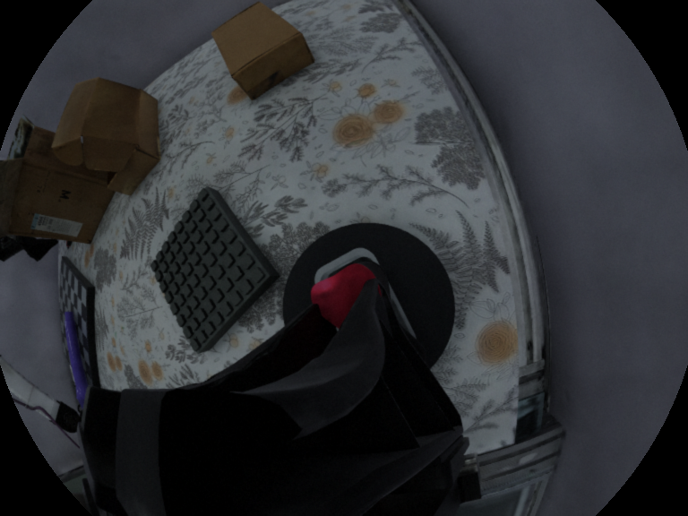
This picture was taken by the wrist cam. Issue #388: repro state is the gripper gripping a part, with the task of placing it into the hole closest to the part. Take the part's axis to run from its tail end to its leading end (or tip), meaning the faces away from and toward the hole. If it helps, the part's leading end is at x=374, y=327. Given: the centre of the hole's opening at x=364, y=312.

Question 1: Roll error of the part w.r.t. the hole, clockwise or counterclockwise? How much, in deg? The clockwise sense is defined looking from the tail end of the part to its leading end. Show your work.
Across its leading end, its midline runs from x=344, y=271 to x=401, y=378
Matched to the hole, that would run from x=344, y=271 to x=401, y=378
So it's rolled about 0°
Answer: 0 degrees

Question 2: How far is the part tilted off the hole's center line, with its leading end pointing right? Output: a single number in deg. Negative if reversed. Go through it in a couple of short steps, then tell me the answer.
Leading end at x=374, y=327
10 mm back along its center line: x=371, y=332
If it were straight, that would be at x=372, y=331
The difference has a component of 0.8 px left
At about 1.81 px/mm, that's 0.8 / 1.81 = 0.4 mm
Its tail end leans asin(0.4 / 10) = 2° that way, so its leading end points right
Answer: 2

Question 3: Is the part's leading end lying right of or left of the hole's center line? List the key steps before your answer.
Leading end at x=374, y=327, hole at x=364, y=312
Gap along the axis ≈ 28.5 mm
Pushed straight in, it lands at x=378, y=319
Its miss has a component of 13.2 px right
Scale that way ≈ 1.42 px/mm
Offset = 13.2 / 1.42 = 9.3 mm
Answer: Right

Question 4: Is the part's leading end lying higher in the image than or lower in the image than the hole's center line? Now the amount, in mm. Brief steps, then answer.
Leading end at x=374, y=327, hole at x=364, y=312
Gap along the axis ≈ 28.5 mm
Pushed straight in, it lands at x=378, y=319
Its miss has a component of 6.6 px down in the image
Scale that way ≈ 1.4 px/mm
Offset = 6.6 / 1.4 = 4.7 mm
Answer: Lower, 4.7 mm
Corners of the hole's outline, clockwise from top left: x=314, y=278, x=367, y=249, x=416, y=346, x=361, y=370
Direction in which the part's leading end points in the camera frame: [0.26, -0.02, 0.97]
